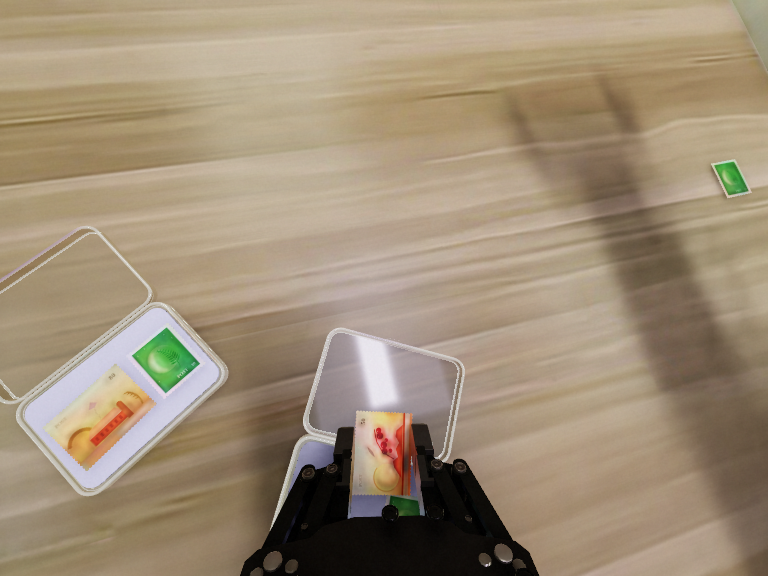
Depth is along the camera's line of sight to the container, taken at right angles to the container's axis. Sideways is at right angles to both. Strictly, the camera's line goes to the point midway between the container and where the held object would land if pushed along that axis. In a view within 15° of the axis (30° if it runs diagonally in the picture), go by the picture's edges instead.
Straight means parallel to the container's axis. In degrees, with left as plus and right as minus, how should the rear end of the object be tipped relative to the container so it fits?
-6°
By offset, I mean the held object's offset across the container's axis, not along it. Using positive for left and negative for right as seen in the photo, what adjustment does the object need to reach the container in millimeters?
+4 mm
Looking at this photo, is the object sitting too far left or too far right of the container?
It's sitting too far right.
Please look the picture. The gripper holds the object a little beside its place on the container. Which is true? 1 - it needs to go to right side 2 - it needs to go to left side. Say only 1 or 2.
2
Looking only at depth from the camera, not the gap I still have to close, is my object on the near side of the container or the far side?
It's on the far side.
